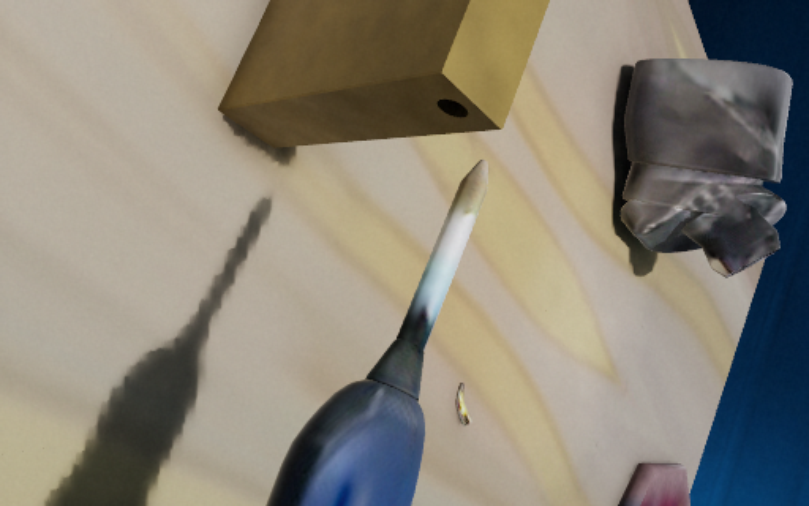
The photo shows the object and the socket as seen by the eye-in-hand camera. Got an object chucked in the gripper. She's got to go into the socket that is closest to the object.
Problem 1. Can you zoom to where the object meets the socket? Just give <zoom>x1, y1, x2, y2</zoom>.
<zoom>350, 40, 600, 290</zoom>
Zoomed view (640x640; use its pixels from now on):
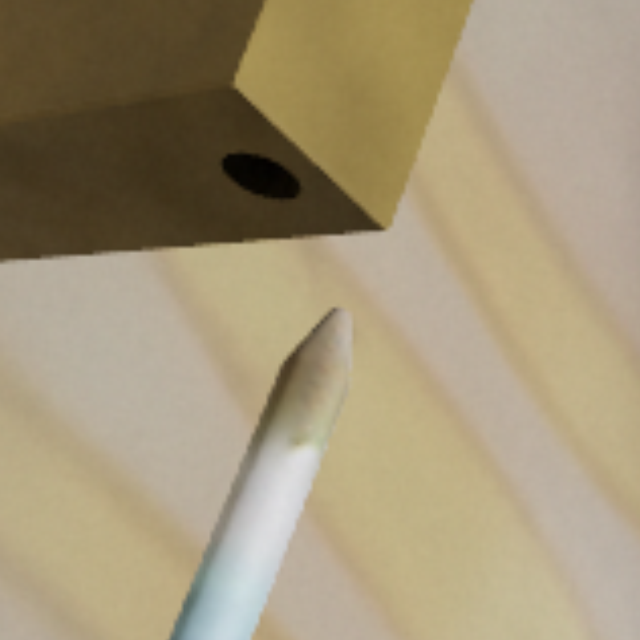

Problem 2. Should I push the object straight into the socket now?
Not yet. Tilt the object's rear end 5.2° farther from the camera, pivoting on its leading end. Move the object 9.8 mm left. Then push it straight in.

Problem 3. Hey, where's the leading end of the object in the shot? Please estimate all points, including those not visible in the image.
(341,310)

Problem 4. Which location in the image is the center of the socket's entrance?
(261,176)

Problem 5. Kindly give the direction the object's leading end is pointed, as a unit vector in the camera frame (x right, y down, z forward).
[0.35, -0.88, 0.33]

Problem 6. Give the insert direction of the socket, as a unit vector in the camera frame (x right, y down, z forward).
[0.35, -0.90, 0.24]

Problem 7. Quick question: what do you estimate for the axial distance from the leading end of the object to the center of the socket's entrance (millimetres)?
8.3

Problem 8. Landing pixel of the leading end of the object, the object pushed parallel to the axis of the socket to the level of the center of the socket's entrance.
(375,219)
